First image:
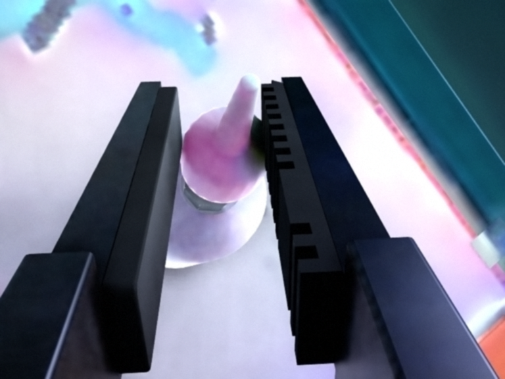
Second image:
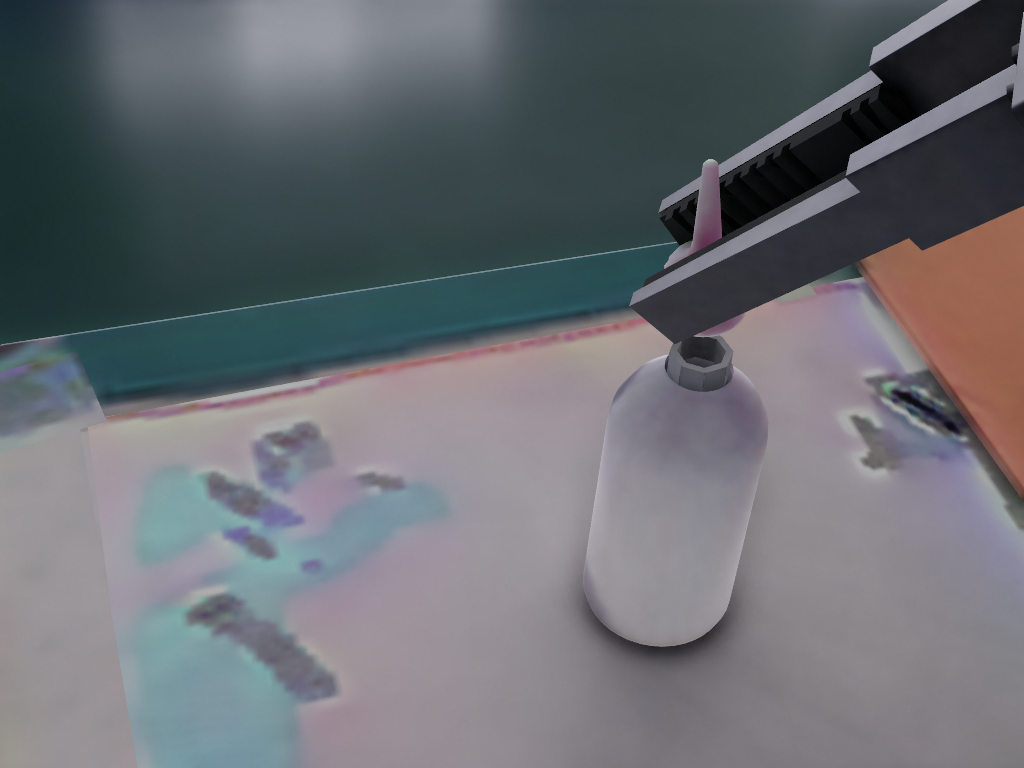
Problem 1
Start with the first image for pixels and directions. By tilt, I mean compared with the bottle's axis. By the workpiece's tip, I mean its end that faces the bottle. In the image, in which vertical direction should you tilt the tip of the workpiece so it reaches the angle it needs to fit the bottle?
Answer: Up
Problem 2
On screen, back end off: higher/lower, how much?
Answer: Higher, 5°
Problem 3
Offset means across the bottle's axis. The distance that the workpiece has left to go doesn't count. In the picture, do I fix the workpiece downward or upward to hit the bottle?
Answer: Fix it downward in the picture.
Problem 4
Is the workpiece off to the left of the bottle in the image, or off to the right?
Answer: It's off to the right.
